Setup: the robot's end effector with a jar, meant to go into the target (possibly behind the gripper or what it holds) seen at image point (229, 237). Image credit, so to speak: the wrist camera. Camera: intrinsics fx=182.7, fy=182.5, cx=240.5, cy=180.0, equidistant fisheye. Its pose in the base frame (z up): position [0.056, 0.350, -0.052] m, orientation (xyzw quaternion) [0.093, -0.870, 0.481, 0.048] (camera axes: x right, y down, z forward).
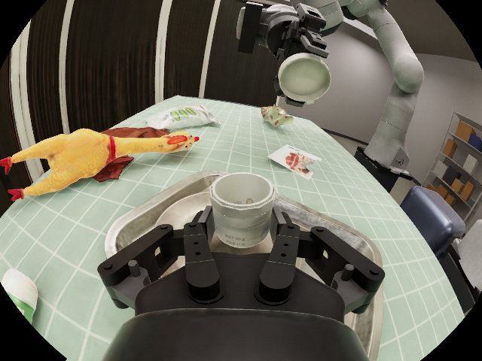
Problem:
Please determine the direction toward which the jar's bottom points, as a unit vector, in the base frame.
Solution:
[-0.17, 0.01, -0.99]

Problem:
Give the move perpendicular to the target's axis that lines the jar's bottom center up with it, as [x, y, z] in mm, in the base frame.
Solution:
[9.9, 8.0, 0.0]

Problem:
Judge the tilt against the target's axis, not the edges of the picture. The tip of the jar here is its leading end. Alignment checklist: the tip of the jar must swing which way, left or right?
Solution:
left

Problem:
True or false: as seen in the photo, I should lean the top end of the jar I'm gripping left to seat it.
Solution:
False

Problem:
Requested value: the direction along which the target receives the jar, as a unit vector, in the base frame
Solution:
[0.00, 0.00, -1.00]

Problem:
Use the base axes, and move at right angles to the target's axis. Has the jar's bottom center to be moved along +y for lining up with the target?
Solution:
Yes

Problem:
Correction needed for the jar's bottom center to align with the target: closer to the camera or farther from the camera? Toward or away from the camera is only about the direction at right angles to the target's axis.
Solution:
Closer
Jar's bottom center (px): (242,229)
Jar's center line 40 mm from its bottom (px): (242,193)
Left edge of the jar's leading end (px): (217,226)
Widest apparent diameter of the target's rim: 149 px
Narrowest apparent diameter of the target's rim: 117 px
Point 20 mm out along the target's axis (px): (232,222)
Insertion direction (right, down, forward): [-0.17, 0.83, 0.53]
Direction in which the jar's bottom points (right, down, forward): [0.00, 0.86, 0.52]
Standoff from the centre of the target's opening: 5.5 mm
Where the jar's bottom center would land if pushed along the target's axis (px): (241,233)
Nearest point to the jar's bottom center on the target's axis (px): (230,233)
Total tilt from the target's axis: 9.9°
